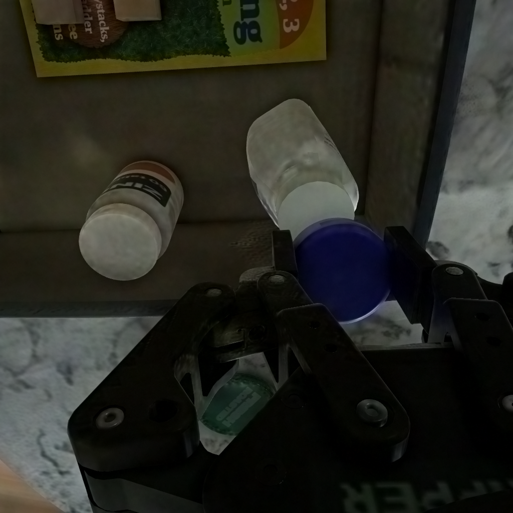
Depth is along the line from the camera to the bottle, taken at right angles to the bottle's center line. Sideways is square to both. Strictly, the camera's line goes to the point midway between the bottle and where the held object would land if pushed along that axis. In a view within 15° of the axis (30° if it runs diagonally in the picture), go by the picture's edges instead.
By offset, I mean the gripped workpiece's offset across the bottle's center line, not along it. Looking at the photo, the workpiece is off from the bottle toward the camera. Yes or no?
No

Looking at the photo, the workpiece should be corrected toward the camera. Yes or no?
Yes

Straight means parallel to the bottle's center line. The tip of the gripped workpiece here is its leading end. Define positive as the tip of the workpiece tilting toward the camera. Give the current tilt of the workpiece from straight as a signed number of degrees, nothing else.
-13
